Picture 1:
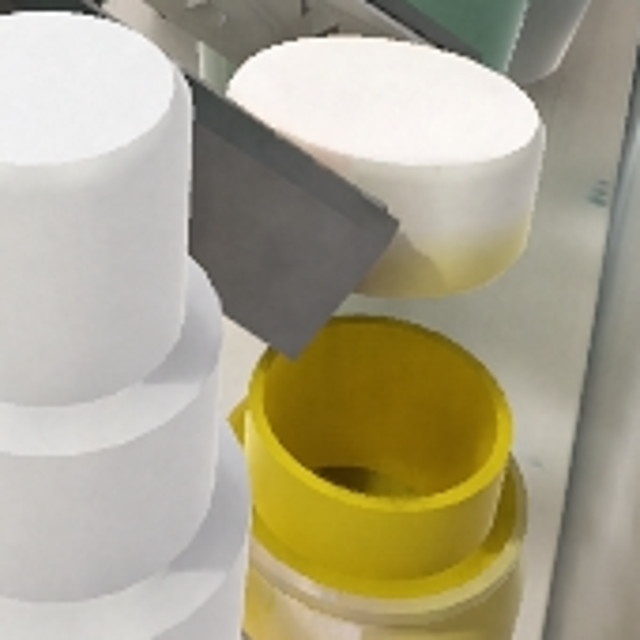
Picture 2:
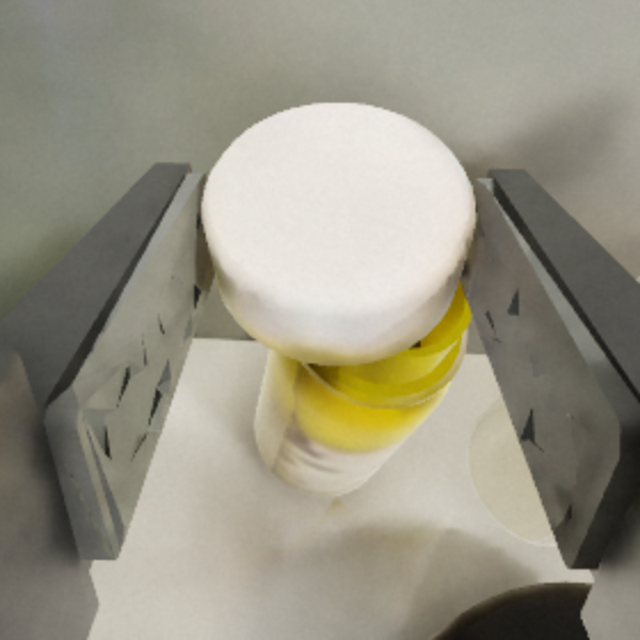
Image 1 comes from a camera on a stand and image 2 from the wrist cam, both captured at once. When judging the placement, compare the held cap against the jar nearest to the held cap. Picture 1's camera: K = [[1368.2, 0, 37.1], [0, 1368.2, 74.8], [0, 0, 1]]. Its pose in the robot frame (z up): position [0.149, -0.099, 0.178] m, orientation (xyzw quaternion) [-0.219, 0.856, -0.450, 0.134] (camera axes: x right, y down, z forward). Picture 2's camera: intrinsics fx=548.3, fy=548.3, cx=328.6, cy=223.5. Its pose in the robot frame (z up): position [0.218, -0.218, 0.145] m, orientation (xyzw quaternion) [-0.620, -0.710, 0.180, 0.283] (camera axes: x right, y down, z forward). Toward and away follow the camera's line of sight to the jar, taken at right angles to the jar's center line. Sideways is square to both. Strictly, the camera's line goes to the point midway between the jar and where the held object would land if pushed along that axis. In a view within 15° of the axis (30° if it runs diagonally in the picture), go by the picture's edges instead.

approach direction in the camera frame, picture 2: [-0.18, 0.61, 0.78]
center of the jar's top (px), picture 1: x=378, y=404
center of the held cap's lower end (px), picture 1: x=365, y=216
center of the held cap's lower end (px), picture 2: x=337, y=257

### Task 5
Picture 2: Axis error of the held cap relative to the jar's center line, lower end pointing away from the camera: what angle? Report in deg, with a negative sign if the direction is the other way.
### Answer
+4

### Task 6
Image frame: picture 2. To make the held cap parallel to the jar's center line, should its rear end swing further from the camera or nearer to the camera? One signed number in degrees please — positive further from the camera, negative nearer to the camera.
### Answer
+4
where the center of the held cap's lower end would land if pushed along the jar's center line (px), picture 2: x=320, y=306
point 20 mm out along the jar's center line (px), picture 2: x=437, y=202

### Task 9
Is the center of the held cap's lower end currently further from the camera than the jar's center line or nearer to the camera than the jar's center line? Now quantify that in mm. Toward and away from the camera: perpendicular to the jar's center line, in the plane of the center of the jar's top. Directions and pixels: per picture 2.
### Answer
nearer, 10.0 mm

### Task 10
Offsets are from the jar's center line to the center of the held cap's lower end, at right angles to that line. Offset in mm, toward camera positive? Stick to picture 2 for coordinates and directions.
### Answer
10.0 mm
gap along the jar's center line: 13.2 mm
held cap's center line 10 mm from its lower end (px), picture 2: x=338, y=209

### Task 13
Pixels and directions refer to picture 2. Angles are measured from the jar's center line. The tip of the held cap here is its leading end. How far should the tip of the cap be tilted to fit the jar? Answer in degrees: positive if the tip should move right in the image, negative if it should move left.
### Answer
-9°

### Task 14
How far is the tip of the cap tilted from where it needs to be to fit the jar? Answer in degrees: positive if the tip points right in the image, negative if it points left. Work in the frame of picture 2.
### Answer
+9°
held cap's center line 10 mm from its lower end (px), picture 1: x=379, y=130
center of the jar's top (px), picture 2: x=396, y=281
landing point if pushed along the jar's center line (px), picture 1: x=353, y=310
